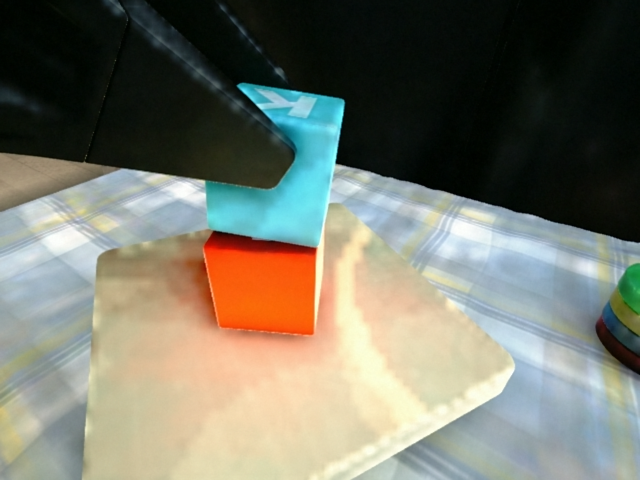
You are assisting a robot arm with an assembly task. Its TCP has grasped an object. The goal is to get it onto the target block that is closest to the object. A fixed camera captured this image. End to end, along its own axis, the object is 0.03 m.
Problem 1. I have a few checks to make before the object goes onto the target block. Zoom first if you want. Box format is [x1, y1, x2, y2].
[170, 40, 450, 320]
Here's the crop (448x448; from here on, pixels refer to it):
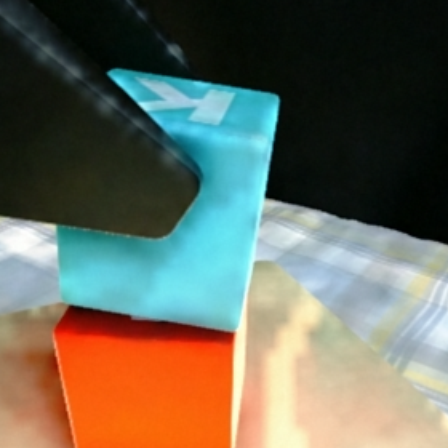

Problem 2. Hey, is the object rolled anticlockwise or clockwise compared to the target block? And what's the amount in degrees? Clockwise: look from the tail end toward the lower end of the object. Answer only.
clockwise, 1°

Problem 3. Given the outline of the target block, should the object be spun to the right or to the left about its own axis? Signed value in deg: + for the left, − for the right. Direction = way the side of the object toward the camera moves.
-1

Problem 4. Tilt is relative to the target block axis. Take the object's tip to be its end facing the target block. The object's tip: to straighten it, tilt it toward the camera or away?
Toward, by 2°.

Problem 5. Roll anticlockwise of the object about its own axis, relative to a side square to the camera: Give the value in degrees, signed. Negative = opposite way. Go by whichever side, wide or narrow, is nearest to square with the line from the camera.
-11

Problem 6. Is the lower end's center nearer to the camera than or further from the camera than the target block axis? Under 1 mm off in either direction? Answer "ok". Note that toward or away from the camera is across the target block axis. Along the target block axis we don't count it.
further

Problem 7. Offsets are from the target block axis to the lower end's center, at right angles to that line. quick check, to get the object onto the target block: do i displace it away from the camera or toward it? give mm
toward the camera, 2.4 mm

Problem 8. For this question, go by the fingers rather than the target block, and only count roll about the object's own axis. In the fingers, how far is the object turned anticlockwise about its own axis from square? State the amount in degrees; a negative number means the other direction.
-2

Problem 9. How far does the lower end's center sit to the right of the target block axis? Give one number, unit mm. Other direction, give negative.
+1.6

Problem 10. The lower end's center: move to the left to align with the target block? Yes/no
yes

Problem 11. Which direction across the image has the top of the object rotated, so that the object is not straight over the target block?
Right

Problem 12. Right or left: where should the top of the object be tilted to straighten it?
left
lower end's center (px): (168, 275)
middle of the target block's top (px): (160, 289)
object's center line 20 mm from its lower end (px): (174, 167)
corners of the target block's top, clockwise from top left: (103, 246), (248, 256), (235, 345), (48, 332)
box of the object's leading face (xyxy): [58, 228, 254, 335]
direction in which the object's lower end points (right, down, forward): [-0.13, 0.81, 0.57]
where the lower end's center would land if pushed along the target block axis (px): (168, 282)
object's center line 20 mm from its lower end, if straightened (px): (162, 166)
